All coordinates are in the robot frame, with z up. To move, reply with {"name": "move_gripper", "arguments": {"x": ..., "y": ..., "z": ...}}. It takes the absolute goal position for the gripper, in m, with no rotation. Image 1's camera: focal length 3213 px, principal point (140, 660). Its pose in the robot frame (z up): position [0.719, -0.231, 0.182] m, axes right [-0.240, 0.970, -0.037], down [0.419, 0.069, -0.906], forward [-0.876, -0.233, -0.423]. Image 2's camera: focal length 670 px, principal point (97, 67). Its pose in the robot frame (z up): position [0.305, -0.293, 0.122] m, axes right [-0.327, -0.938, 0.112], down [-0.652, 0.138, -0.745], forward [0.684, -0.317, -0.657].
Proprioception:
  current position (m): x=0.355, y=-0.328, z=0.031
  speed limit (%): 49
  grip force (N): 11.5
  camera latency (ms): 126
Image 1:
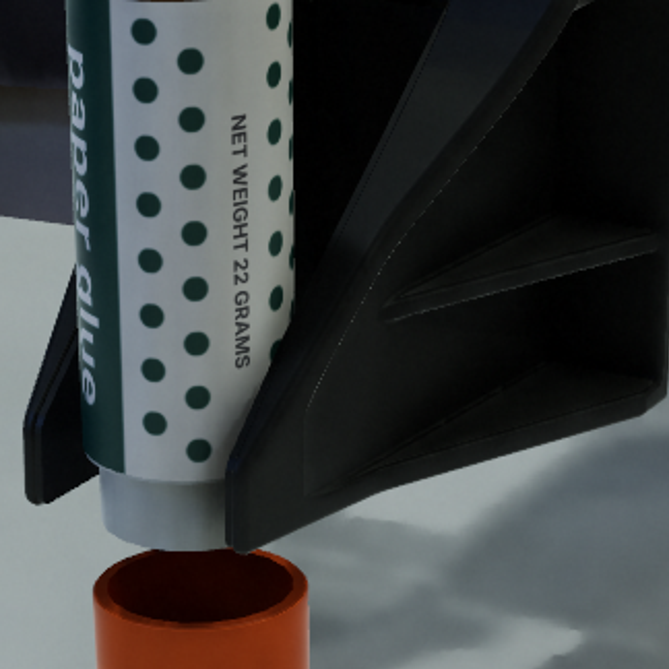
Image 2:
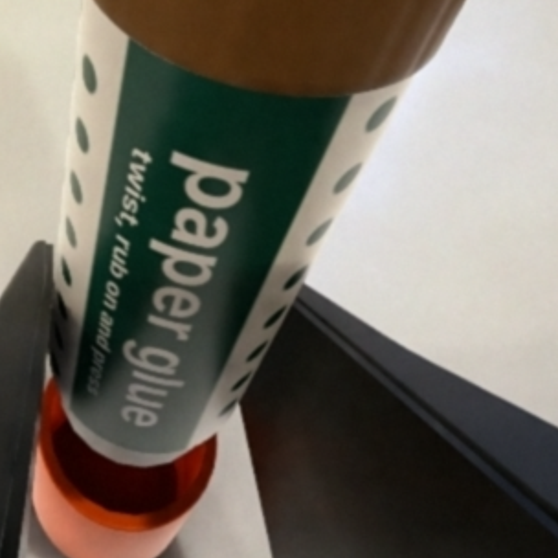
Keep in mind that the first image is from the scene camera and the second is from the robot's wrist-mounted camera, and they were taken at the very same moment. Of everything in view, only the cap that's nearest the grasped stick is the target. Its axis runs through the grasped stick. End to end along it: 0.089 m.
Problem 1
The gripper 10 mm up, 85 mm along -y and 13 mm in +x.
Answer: {"name": "move_gripper", "arguments": {"x": 0.368, "y": -0.413, "z": 0.041}}
